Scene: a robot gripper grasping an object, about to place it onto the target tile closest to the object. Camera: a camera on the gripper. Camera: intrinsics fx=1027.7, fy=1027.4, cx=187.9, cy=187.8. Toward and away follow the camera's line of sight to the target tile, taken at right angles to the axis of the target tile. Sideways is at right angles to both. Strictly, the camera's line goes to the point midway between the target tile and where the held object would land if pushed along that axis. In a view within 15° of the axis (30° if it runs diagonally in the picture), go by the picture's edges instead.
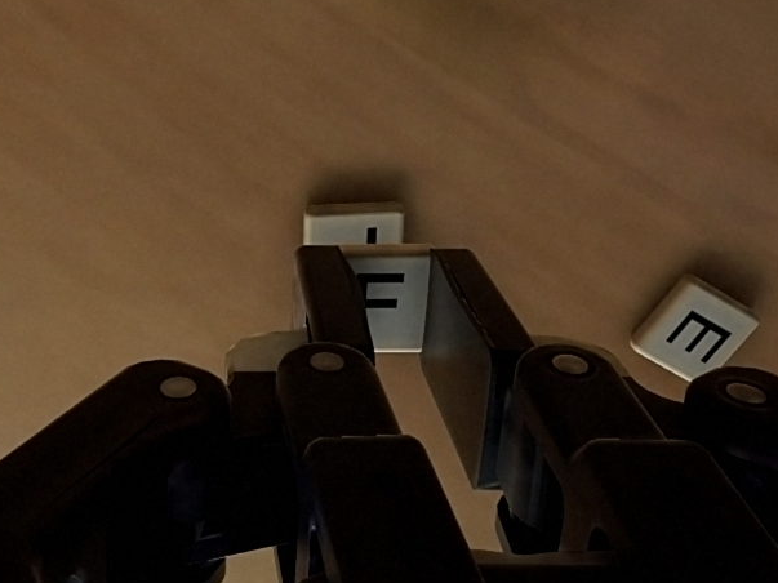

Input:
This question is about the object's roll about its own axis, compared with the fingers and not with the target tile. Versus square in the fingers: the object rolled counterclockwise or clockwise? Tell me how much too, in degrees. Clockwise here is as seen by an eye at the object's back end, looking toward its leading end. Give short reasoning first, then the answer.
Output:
Across its leading end, its midline runs from (319, 293) to (431, 292)
Square in the fingers, that would run from (319, 292) to (431, 293)
So it's rolled about 1° counterclockwise
Answer: 1° counterclockwise
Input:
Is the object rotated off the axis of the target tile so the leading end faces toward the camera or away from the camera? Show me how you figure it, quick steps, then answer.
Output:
If it were straight, the object would be seen about 30° from end-on
It's seen about 28° from end-on
Its back end leans 30 - 28 = 2° toward the camera, so its leading end points away from the camera
Answer: Away
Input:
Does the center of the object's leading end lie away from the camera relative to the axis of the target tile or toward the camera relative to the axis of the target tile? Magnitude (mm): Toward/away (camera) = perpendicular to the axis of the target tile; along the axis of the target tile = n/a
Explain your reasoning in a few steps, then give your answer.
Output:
Leading end at (375, 293), target tile at (354, 255)
Gap along the axis ≈ 23.4 mm
Pushed straight on, it lands at (348, 235)
Its miss has a component of 20.6 px toward the camera
Scale that way ≈ 4.7 px/mm
Offset = 20.6 / 4.7 = 4.4 mm
Answer: 4.4 mm toward
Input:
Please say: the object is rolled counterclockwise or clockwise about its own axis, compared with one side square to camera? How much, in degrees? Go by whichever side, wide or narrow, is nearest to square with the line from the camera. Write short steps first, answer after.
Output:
Across its leading end, its midline runs from (319, 293) to (431, 292)
Square to the camera, that would run from (322, 312) to (428, 273)
So it's rolled about 22° clockwise
Answer: 22° clockwise
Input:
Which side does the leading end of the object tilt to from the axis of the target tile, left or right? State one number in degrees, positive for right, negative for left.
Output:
1
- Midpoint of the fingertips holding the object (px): (377, 300)
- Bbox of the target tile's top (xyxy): [304, 207, 406, 301]
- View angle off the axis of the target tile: 28°
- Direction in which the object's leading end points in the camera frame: [0.00, -0.35, 0.94]
